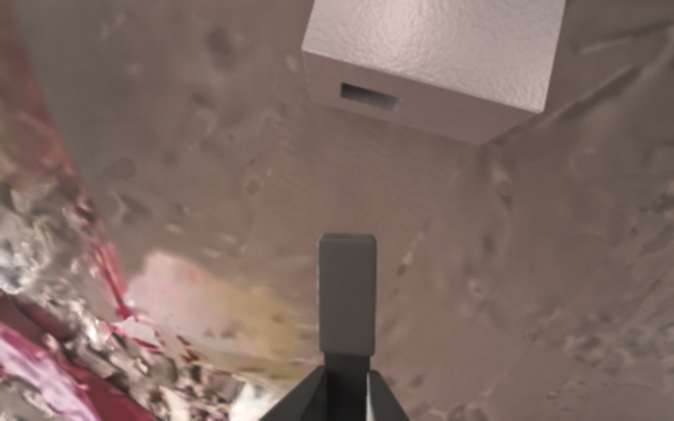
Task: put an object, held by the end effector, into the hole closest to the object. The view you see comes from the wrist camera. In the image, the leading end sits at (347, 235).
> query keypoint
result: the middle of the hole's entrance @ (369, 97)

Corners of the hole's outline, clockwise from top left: (340, 82), (402, 98), (395, 111), (339, 97)
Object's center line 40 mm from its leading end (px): (346, 383)
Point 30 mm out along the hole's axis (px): (338, 214)
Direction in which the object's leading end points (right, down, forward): [0.00, -0.99, -0.12]
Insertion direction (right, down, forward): [0.26, -0.96, 0.07]
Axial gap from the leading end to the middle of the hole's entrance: 34.3 mm
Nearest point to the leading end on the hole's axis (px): (334, 231)
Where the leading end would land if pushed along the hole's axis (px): (381, 104)
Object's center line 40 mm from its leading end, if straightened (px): (303, 404)

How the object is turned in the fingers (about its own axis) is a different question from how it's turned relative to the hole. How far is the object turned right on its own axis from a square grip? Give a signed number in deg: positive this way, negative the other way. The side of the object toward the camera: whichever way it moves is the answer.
0

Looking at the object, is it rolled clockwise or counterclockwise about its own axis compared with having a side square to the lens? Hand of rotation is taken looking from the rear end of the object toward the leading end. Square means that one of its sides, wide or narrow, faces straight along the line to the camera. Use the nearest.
Counterclockwise

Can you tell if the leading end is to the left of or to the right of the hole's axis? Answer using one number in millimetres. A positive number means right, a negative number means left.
+3.3

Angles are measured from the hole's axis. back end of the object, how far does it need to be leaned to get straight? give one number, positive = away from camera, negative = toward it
-12°

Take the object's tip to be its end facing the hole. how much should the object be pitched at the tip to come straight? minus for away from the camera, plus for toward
-12°

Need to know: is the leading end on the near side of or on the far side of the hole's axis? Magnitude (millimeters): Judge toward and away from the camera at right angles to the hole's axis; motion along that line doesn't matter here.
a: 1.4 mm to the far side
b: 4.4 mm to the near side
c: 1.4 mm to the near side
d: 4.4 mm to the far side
a

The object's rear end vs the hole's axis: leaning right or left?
Right

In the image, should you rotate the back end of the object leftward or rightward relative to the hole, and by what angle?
Leftward, 14°
